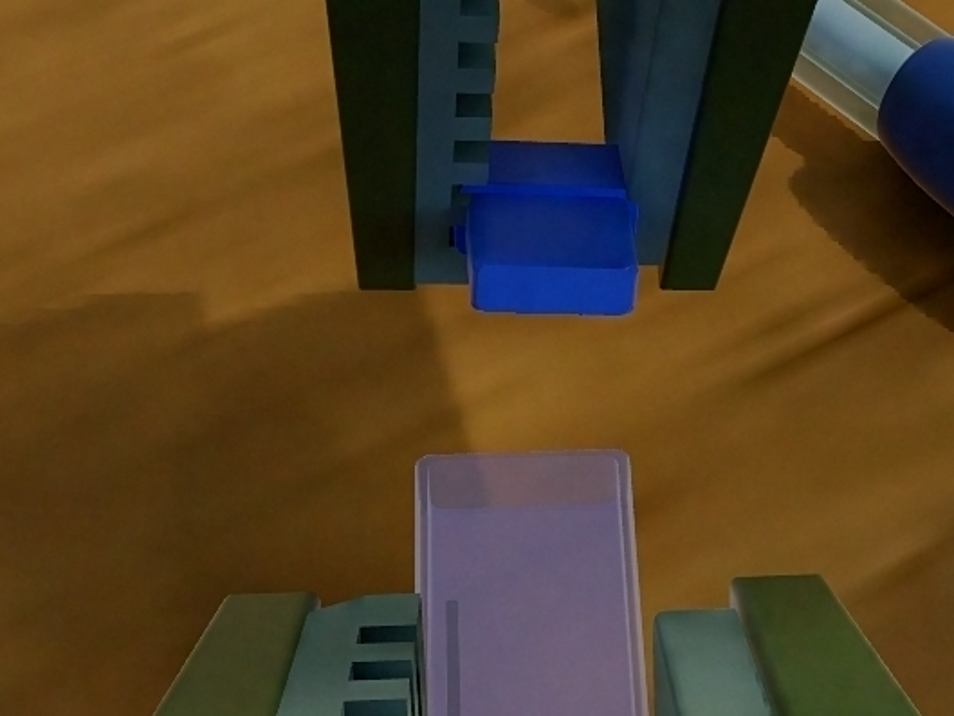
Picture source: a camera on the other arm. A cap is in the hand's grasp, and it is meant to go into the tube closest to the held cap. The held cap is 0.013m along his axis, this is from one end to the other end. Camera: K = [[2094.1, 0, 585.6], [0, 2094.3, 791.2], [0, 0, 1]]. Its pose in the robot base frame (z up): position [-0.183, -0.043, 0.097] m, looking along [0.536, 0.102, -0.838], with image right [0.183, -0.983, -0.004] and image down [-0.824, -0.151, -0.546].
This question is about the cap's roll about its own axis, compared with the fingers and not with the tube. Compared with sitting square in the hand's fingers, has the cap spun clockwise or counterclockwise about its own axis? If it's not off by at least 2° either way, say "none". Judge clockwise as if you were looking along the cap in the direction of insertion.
none

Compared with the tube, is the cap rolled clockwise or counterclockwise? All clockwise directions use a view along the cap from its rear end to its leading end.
counterclockwise

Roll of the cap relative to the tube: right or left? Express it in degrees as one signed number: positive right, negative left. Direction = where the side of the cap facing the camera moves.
+6

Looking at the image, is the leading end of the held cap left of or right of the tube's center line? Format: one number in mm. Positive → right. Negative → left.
+2

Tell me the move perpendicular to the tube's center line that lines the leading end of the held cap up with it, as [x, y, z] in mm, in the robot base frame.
[-0.5, 2.1, 2.9]

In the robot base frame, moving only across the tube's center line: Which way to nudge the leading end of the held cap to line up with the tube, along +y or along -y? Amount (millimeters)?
2 mm +y

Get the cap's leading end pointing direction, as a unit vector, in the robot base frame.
[-0.95, -0.25, 0.20]

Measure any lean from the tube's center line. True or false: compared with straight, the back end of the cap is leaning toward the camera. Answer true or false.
false

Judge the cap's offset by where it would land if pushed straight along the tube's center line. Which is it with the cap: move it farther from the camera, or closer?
Move it closer to the camera, 3 mm.

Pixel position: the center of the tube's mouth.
[523, 482]

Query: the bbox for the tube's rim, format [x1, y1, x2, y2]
[426, 453, 617, 510]

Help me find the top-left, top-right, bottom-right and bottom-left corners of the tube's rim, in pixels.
[426, 461], [617, 453], [617, 503], [431, 510]

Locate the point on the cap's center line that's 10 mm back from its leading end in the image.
[543, 198]

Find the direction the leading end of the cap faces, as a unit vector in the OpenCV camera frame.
[0.08, 0.71, -0.70]

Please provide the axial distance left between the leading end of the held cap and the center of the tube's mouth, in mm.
17

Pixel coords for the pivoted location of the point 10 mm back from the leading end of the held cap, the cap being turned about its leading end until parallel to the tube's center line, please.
[548, 169]

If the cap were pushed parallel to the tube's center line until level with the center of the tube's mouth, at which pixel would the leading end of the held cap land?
[566, 518]
